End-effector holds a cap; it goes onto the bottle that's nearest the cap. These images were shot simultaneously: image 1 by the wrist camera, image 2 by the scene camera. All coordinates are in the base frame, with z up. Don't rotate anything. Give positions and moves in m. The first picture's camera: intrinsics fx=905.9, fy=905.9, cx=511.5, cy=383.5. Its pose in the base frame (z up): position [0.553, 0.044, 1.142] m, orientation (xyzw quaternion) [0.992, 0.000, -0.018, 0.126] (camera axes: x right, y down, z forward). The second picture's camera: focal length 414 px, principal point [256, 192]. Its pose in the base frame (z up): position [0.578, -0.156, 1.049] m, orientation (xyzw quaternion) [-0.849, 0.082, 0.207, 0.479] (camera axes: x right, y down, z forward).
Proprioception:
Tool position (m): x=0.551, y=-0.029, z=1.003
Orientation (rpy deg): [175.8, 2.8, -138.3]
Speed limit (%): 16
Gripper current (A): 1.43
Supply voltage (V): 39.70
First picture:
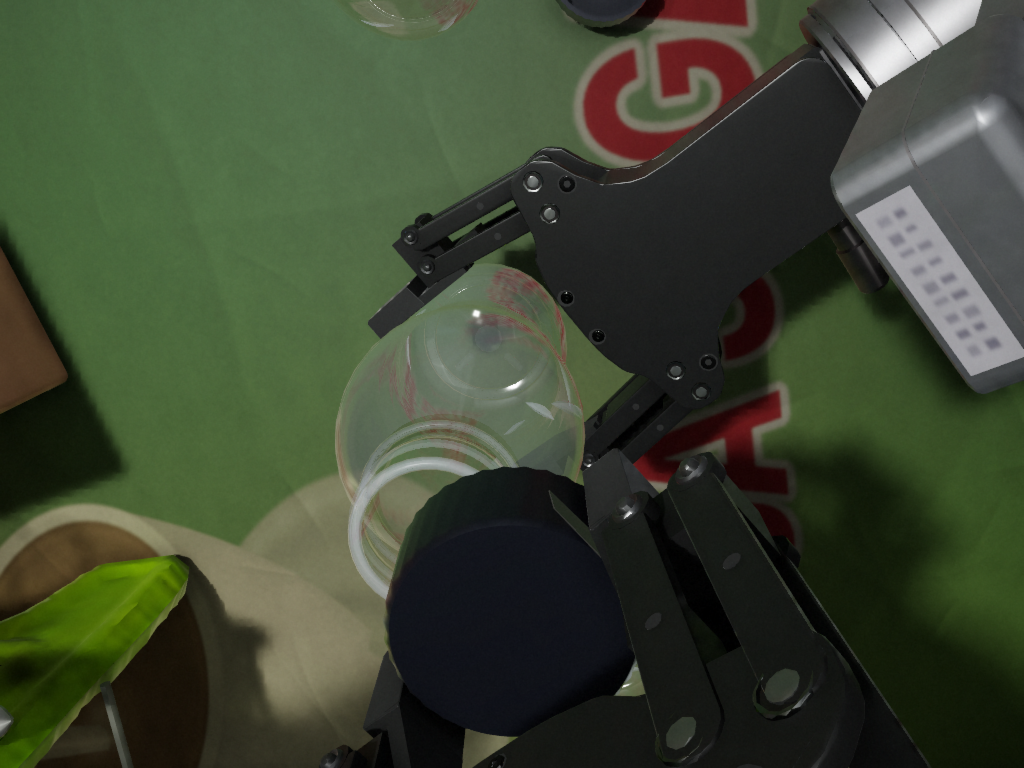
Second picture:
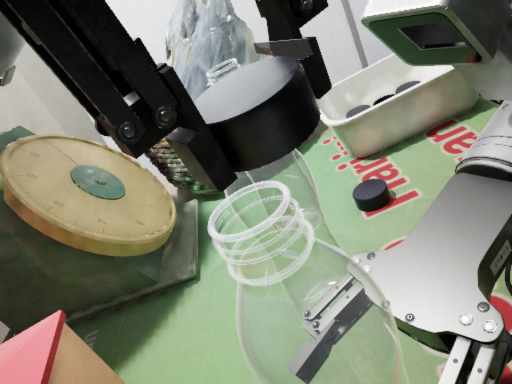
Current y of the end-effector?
-0.029
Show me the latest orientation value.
[175.8, 2.8, -138.3]
